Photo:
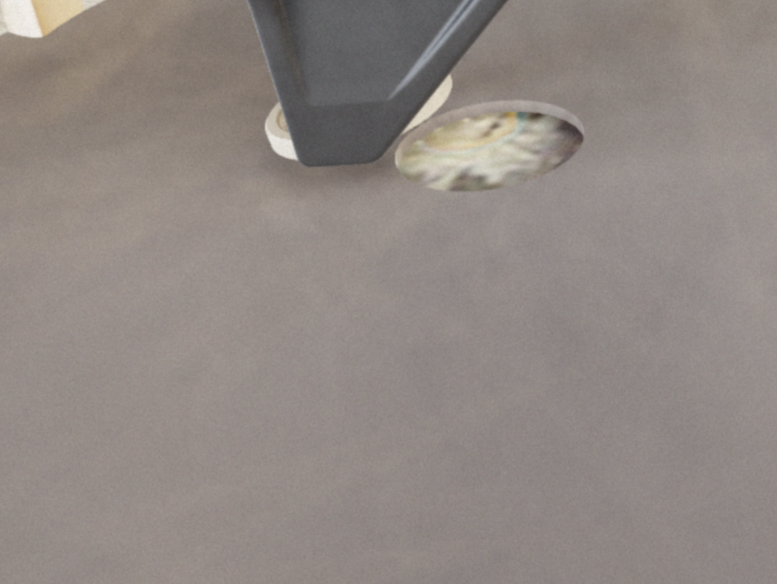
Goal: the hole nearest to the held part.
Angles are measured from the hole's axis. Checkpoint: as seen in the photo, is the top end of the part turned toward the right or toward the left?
left
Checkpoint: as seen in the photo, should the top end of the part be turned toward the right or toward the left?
right
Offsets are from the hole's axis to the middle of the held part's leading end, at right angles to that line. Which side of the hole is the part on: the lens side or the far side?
the far side
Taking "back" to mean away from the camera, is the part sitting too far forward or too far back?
too far back
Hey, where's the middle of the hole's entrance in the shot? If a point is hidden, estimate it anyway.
[489, 142]
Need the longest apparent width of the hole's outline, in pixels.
190
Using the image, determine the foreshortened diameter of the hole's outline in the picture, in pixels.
87
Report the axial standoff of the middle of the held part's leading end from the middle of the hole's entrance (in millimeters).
7.1
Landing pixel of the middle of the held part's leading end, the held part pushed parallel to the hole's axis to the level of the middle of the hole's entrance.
[370, 149]
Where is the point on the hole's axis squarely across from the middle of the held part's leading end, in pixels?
[482, 102]
